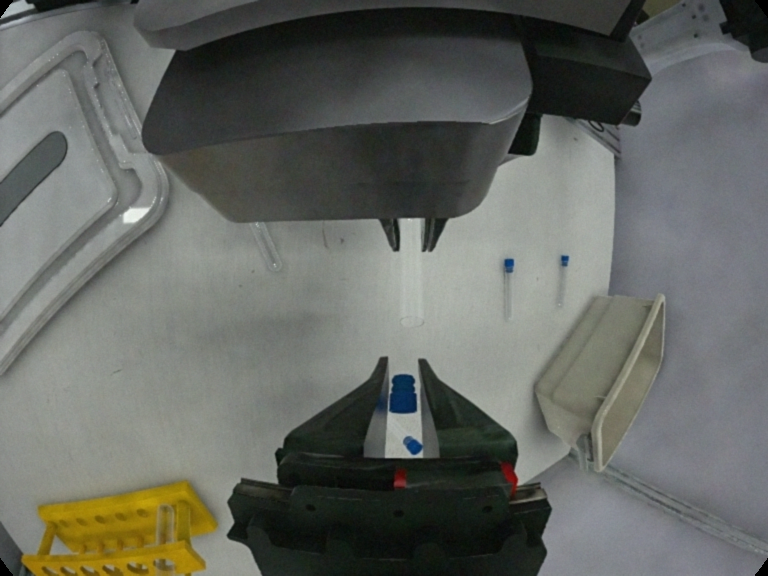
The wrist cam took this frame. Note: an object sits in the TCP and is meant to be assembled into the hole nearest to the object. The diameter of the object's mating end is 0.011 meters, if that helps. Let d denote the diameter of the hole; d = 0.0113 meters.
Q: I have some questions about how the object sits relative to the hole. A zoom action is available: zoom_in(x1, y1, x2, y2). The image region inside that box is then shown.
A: zoom_in(320, 280, 460, 420)
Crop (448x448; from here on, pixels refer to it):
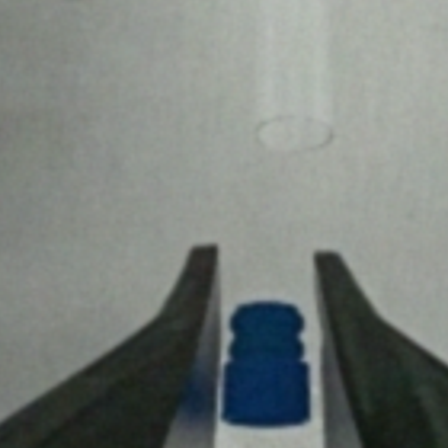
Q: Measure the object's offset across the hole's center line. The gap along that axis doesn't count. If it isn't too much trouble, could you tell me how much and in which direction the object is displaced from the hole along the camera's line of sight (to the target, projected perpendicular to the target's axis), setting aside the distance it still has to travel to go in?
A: 4 mm away from the camera
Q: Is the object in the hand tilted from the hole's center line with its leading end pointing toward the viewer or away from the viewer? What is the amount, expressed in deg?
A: 2° toward
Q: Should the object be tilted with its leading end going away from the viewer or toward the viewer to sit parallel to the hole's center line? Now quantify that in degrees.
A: 2° away
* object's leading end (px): x=266, y=309
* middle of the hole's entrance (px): x=294, y=135
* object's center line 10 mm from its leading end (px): x=266, y=376
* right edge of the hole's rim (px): x=331, y=135
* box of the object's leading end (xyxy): [229, 299, 304, 318]
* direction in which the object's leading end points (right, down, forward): [0.03, -0.86, 0.51]
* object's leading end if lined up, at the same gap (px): x=294, y=300
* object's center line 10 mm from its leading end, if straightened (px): x=265, y=375
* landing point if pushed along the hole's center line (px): x=268, y=147
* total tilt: 2°
